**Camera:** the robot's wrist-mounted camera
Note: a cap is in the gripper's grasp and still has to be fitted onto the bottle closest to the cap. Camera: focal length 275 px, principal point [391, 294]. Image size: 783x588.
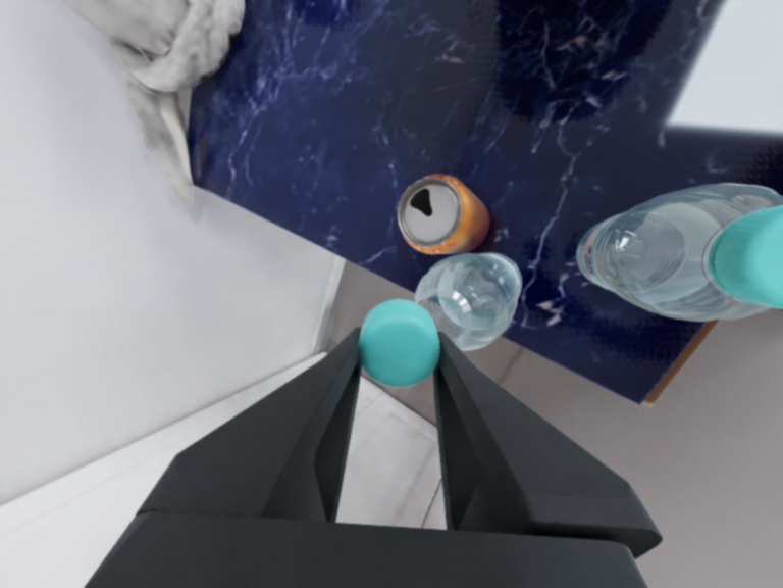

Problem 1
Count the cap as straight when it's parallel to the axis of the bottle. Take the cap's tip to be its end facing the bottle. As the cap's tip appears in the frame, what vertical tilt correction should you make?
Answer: Tip tilted down
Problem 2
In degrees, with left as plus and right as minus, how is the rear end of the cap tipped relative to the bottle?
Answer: -26°
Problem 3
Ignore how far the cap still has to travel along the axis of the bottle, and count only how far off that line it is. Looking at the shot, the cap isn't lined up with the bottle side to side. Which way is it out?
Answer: Left
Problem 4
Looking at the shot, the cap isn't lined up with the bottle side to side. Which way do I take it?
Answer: Right
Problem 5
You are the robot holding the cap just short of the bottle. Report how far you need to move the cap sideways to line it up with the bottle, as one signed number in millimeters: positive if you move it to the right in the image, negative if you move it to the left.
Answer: +7.9 mm
